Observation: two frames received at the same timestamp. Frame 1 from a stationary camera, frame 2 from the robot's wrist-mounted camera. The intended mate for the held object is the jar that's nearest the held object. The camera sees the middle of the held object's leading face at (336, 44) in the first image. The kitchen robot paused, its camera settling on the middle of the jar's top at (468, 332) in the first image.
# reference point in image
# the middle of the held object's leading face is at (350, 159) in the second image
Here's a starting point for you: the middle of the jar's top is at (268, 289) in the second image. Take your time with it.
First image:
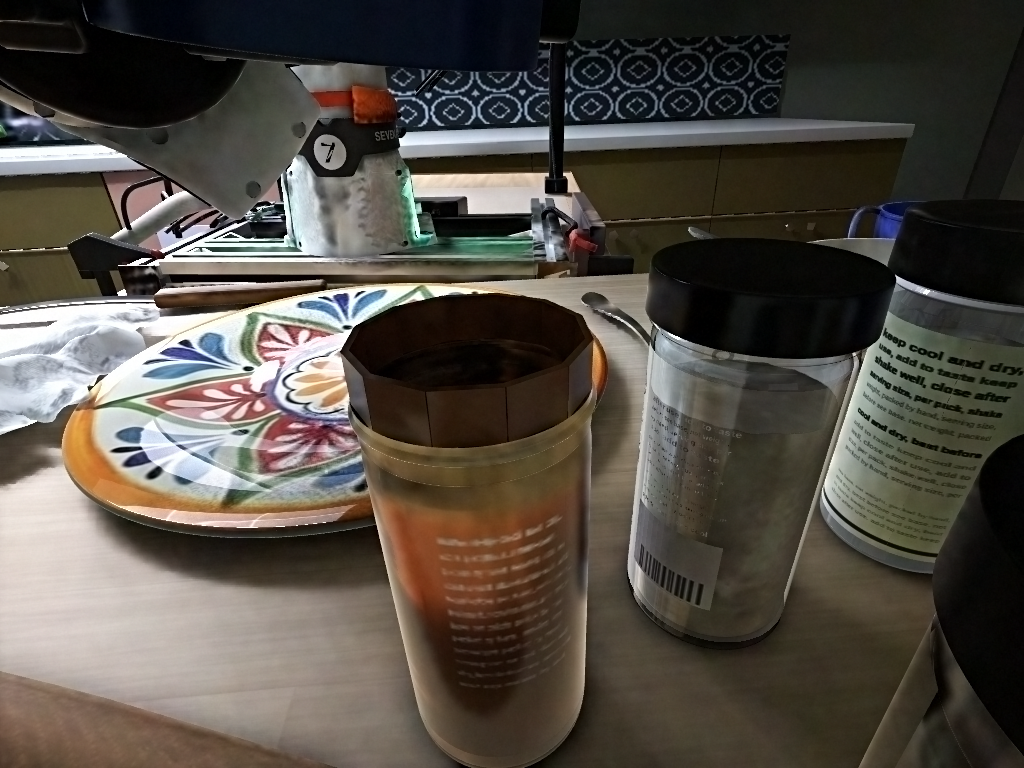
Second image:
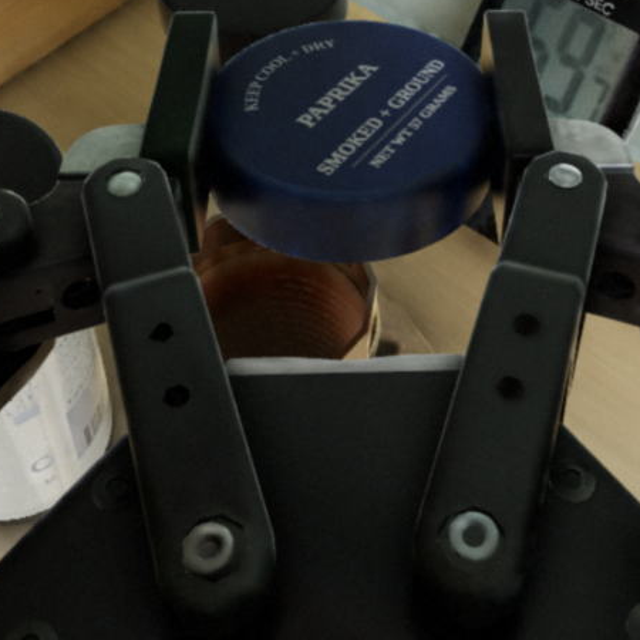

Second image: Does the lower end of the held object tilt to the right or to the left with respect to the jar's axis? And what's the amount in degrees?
1 degree right
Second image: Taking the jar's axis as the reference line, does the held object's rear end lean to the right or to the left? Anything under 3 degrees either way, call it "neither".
neither
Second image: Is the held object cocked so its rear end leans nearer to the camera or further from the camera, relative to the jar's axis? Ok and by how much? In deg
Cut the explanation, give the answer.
10 degrees further
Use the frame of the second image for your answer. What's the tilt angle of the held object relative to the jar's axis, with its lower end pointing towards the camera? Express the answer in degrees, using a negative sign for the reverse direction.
10
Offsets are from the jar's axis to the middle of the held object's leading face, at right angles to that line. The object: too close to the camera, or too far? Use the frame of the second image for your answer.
Too close
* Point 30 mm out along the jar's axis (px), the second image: (263, 195)
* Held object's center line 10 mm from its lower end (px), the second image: (349, 114)
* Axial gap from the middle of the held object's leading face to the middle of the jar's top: 42.8 mm
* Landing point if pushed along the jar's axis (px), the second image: (346, 297)
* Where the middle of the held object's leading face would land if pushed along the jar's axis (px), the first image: (386, 356)
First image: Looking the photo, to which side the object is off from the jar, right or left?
Left
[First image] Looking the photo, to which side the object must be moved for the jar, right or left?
Right
